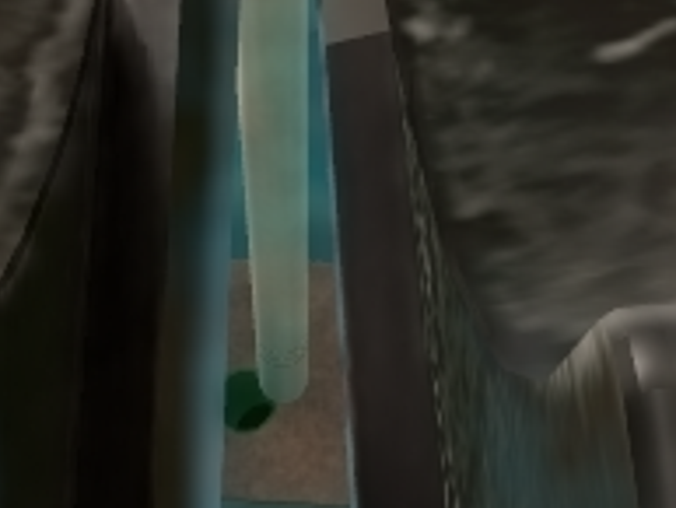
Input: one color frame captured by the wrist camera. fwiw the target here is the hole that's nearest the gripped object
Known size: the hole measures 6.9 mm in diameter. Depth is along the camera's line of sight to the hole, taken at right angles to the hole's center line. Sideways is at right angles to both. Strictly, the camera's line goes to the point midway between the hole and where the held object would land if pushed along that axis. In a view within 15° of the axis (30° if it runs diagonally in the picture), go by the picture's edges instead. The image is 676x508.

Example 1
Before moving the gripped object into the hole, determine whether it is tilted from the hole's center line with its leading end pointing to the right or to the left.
Left
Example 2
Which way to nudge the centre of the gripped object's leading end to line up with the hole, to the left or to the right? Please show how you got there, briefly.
Leading end at (283, 380), hole at (244, 400)
Gap along the axis ≈ 5.7 mm
Pushed straight in, it lands at (290, 393)
Its miss has a component of 43.2 px to the right
Scale that way ≈ 8.6 px/mm
Offset = 43.2 / 8.6 = 5.0 mm
Final answer: Left
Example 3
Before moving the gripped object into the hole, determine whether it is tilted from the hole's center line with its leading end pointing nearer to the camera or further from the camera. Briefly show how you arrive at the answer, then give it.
Leading end at (283, 380)
50 mm back along its center line: (279, 258)
If it were straight, that would be at (211, 245)
The difference has a component of 44.2 px nearer to the camera
At about 9.72 px/mm, that's 44.2 / 9.72 = 4.5 mm
Its back end leans asin(4.5 / 50) = 5° that way, so its leading end points further from the camera
Final answer: Further
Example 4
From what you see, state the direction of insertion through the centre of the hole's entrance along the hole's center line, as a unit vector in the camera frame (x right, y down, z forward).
[0.14, 0.49, 0.86]
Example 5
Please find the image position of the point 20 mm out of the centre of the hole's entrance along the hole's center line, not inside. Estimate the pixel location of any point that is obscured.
(216, 353)
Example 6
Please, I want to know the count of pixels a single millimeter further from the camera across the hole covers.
8.3
